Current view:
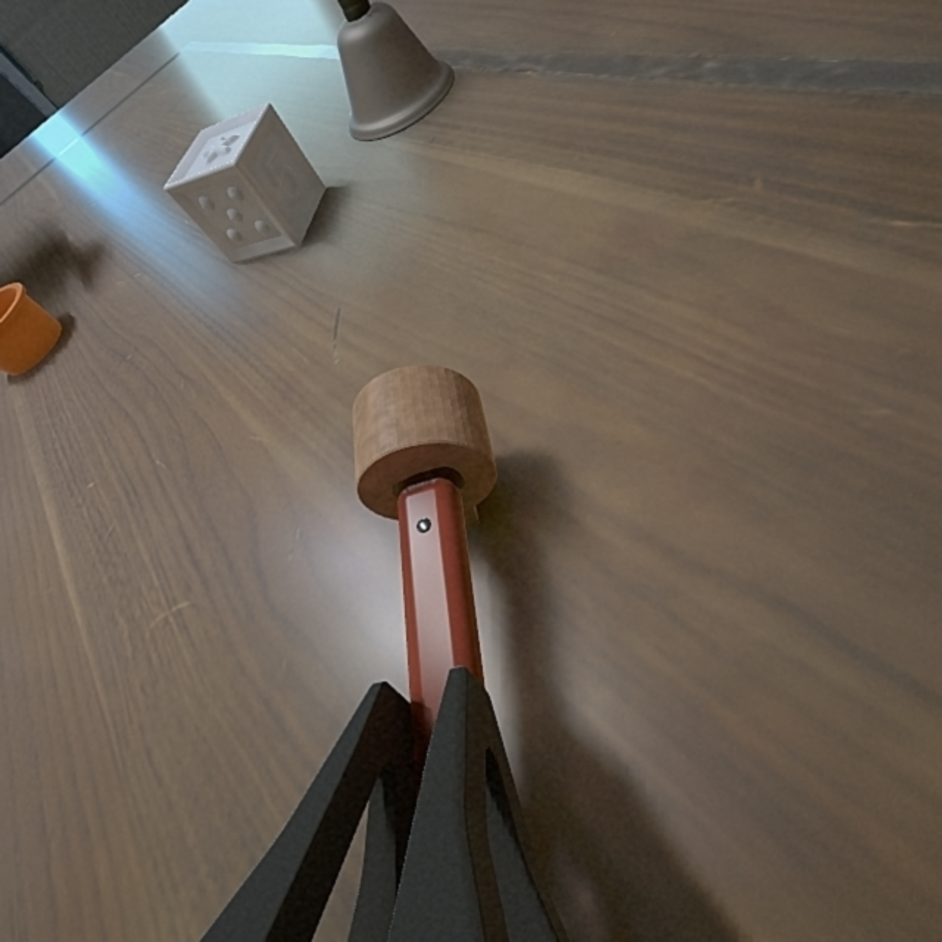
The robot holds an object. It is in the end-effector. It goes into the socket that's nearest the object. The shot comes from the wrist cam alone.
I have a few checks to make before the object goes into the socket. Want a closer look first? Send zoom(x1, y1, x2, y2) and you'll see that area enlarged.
zoom(260, 330, 650, 720)
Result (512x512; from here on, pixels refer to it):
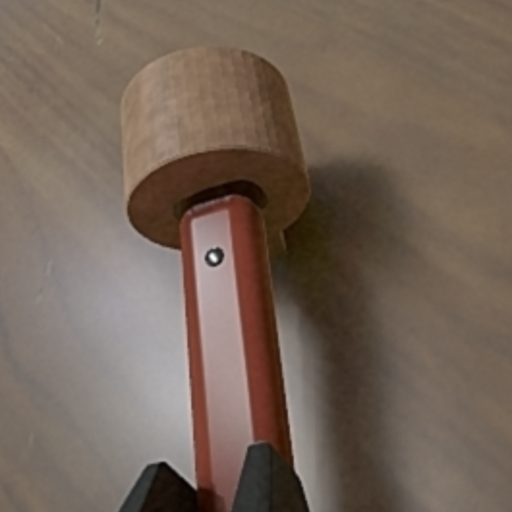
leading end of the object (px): (220, 203)
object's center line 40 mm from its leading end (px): (238, 396)
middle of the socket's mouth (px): (219, 205)
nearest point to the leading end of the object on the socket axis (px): (220, 210)
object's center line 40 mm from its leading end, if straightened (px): (245, 387)
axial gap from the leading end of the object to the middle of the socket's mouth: 1.1 mm

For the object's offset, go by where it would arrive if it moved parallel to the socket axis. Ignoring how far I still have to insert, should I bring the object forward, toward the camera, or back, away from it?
I should bring it back.

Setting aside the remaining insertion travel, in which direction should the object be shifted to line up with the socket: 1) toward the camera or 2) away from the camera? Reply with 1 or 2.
2

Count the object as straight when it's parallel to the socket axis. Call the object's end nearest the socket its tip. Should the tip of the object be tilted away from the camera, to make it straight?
Yes
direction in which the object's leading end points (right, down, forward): [-0.12, -0.88, 0.46]

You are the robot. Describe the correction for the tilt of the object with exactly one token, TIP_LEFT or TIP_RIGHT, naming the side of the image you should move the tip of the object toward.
TIP_LEFT

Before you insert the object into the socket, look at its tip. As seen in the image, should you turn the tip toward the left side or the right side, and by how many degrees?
The left side, 2 degrees
